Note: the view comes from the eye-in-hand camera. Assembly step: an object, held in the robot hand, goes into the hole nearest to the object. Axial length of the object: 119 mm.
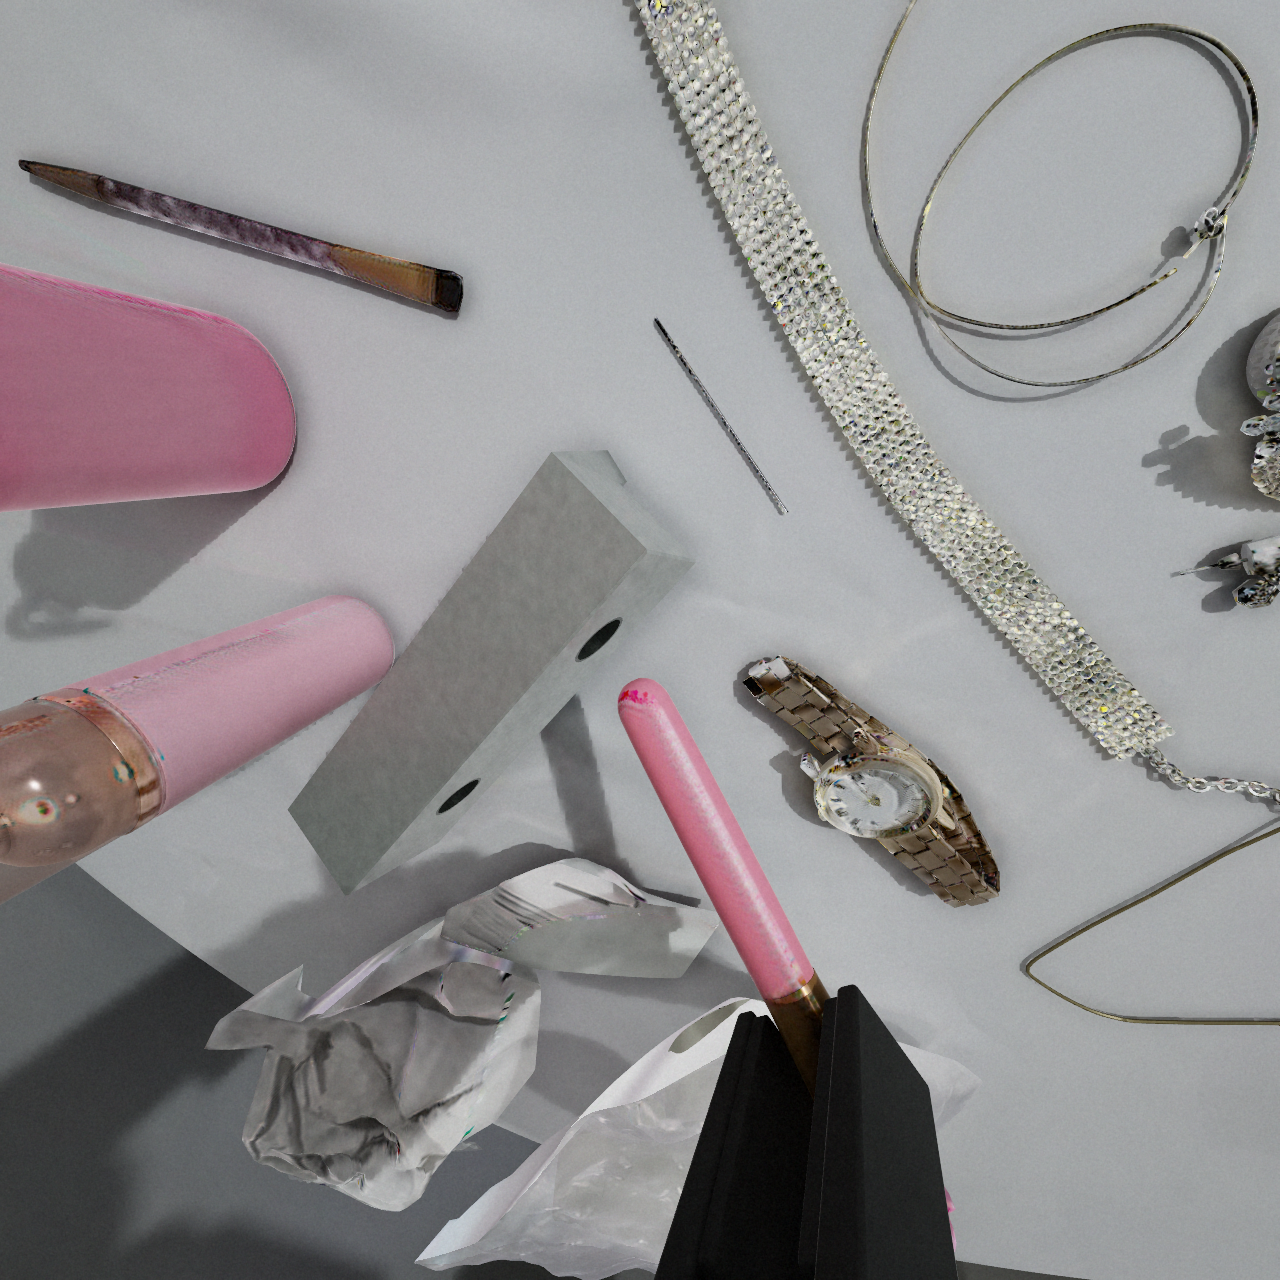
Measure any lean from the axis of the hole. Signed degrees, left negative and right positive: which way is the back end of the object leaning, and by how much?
-14°

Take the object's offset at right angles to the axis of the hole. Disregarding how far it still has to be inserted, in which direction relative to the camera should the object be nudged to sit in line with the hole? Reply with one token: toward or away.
away

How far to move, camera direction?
1.7 mm away from the camera.

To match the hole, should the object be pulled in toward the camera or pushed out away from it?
Pushed out

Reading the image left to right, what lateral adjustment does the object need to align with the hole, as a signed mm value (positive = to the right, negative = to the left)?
+1.0 mm

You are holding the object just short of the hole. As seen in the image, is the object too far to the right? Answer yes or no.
No

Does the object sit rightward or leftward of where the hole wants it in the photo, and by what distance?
Leftward, 1.0 mm
